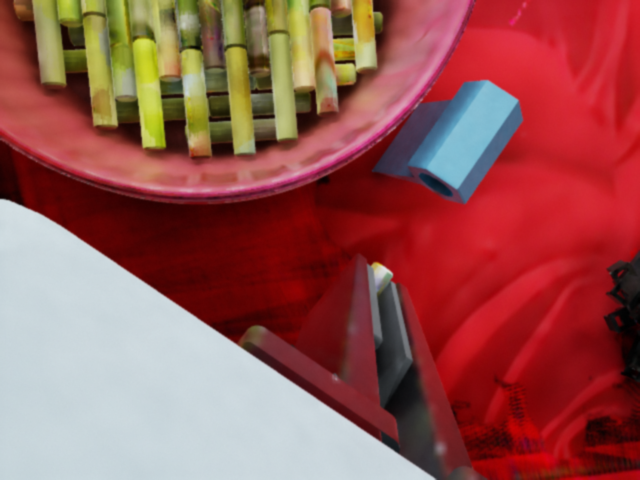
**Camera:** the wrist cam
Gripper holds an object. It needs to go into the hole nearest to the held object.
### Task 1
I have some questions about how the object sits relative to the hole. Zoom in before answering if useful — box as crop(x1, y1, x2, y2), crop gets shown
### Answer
crop(320, 160, 510, 350)
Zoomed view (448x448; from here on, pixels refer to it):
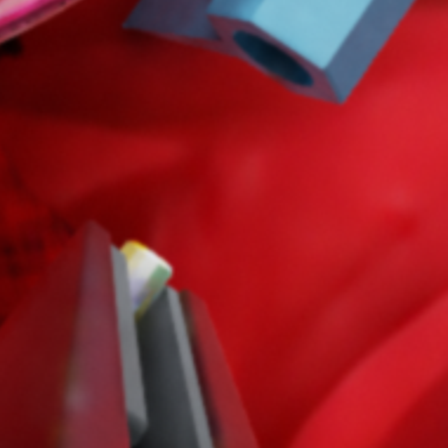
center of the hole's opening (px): [272, 58]
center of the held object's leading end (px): [152, 253]
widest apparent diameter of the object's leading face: 55 px
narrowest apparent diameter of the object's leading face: 3 px
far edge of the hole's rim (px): [265, 68]
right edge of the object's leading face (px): [175, 269]
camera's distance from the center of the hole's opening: 17.1 cm
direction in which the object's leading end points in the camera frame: [0.58, -0.81, 0.02]
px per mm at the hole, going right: 7.4
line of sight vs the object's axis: 87 deg
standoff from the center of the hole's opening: 31 mm
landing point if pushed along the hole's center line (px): [279, 69]
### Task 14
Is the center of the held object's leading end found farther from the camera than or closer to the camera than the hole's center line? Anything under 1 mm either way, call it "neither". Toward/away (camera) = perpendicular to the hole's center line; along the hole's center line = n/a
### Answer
farther
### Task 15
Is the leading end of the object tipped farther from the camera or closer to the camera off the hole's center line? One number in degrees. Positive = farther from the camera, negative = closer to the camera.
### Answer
-1
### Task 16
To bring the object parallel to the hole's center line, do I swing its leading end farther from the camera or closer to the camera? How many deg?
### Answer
farther, 1 deg
